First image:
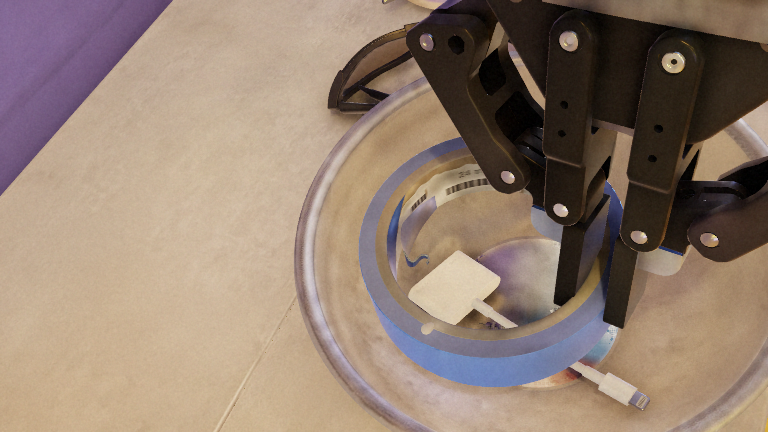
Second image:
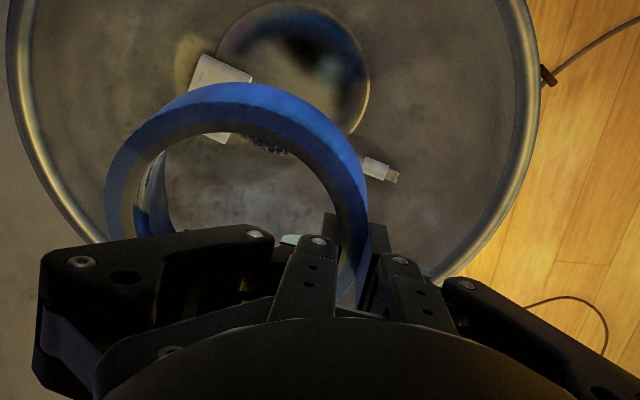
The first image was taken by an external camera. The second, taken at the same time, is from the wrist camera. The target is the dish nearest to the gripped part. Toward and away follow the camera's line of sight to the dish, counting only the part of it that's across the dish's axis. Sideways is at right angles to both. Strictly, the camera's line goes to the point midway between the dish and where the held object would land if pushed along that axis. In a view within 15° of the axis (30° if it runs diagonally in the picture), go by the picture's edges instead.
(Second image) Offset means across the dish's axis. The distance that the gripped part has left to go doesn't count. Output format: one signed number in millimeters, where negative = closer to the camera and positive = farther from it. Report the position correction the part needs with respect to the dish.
-26.7
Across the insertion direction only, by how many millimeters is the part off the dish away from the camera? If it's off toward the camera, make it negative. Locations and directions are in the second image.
+26.7 mm
